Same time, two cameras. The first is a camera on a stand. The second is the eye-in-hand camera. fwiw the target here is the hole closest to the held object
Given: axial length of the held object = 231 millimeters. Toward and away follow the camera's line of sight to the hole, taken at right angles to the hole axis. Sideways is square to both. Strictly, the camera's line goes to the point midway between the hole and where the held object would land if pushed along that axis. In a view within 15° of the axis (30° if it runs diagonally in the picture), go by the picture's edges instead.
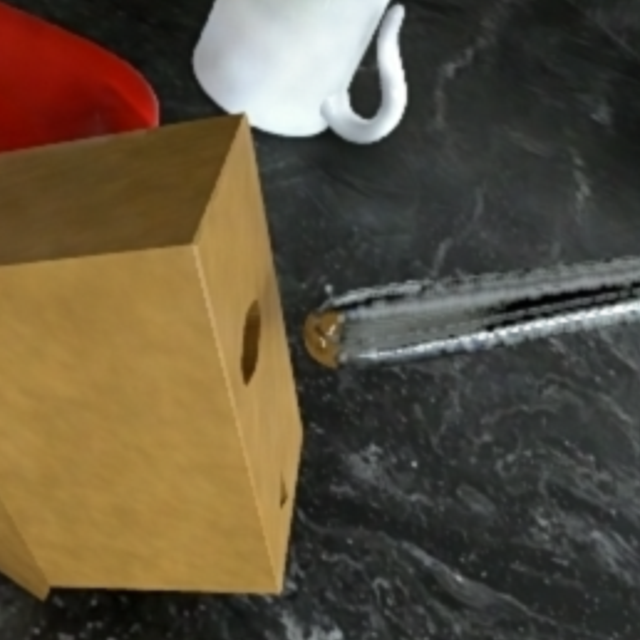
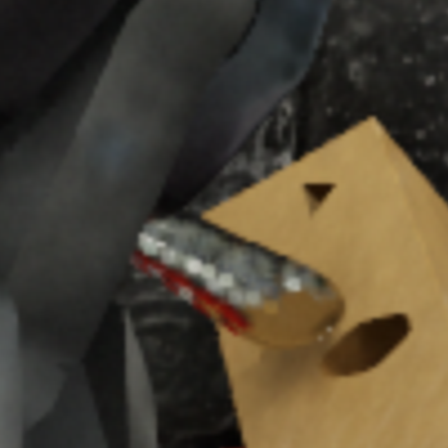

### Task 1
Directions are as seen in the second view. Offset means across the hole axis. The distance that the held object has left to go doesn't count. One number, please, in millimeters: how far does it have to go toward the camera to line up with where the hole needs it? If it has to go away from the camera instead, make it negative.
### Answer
+5.9 mm
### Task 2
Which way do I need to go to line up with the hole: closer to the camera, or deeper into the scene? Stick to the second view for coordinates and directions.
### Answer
Closer to the camera.
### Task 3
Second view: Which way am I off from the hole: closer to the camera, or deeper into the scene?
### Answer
Deeper into the scene.
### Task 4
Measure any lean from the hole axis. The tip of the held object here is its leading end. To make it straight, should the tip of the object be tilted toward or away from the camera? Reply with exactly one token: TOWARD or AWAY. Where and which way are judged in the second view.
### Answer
AWAY
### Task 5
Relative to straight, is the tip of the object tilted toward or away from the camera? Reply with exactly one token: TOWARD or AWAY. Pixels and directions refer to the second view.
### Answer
TOWARD
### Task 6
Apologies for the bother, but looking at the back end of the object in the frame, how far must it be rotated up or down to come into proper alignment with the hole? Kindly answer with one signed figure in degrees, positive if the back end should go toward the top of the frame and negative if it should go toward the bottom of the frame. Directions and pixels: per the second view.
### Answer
+6.3°
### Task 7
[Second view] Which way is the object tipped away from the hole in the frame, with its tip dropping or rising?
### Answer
rising
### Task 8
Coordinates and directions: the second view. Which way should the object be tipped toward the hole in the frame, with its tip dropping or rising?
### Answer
dropping
